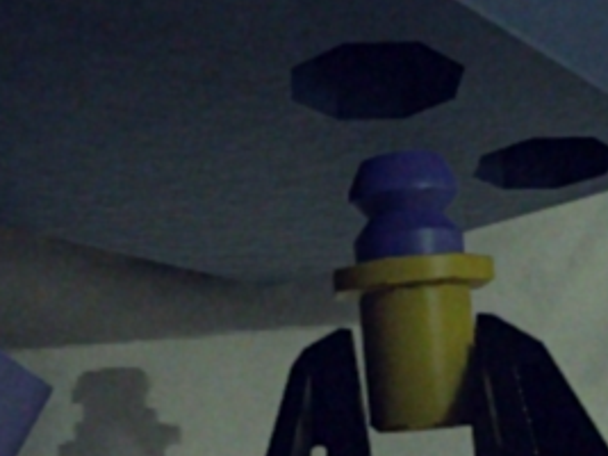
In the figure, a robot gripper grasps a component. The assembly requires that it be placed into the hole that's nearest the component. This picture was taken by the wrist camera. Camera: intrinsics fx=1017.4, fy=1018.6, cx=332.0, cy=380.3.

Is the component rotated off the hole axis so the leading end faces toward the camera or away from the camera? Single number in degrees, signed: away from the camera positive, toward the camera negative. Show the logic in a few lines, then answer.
If it were straight, the component would be seen about 68° from end-on
It's seen about 77° from end-on
Its tail end leans 77 - 68 = 9° away from the camera, so its leading end points toward the camera
=> -9

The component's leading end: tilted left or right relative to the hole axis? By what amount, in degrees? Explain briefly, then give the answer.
Leading end at (400, 161)
30 mm back along its center line: (422, 404)
If it were straight, that would be at (410, 403)
The difference has a component of 12.9 px right
At about 8.36 px/mm, that's 12.9 / 8.36 = 1.5 mm
Its tail end leans asin(1.5 / 30) = 3° that way, so its leading end points left
=> left, 3°

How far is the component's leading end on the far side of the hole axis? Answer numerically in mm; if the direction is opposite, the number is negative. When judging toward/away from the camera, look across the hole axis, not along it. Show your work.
Leading end at (400, 161), hole at (375, 84)
Gap along the axis ≈ 7.2 mm
Pushed straight in, it lands at (398, 106)
Its miss has a component of 23.4 px away from the camera
Scale that way ≈ 3.64 px/mm
Offset = 23.4 / 3.64 = 6.4 mm
=> 6.4

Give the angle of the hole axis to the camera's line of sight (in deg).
64°

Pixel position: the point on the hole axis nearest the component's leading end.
(377, 141)
